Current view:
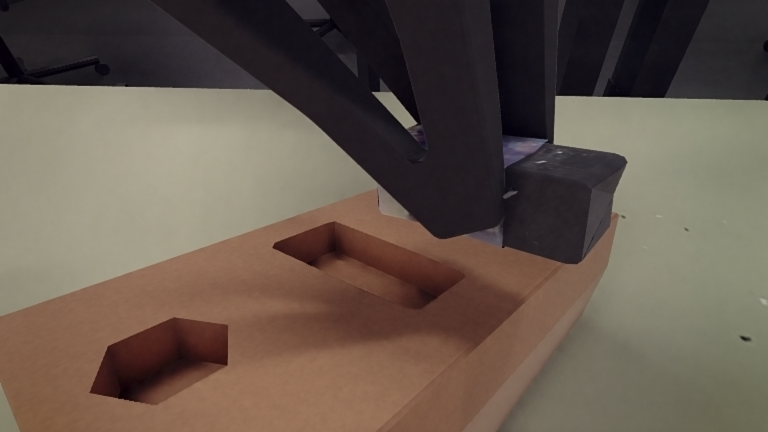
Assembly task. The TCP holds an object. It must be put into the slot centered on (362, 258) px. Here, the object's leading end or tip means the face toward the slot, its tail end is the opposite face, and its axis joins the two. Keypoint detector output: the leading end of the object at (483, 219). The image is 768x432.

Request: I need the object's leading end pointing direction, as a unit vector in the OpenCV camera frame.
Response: [0.07, 0.90, 0.43]

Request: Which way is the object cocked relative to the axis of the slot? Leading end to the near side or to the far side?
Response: far side

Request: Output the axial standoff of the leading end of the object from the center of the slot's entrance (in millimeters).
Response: 14.6 mm

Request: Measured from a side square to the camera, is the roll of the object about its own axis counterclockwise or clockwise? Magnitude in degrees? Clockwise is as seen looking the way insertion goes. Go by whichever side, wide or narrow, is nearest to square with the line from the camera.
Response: clockwise, 30°

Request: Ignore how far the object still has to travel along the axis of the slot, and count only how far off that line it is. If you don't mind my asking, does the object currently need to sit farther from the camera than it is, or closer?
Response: farther

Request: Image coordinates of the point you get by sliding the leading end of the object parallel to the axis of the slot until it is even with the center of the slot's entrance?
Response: (476, 286)
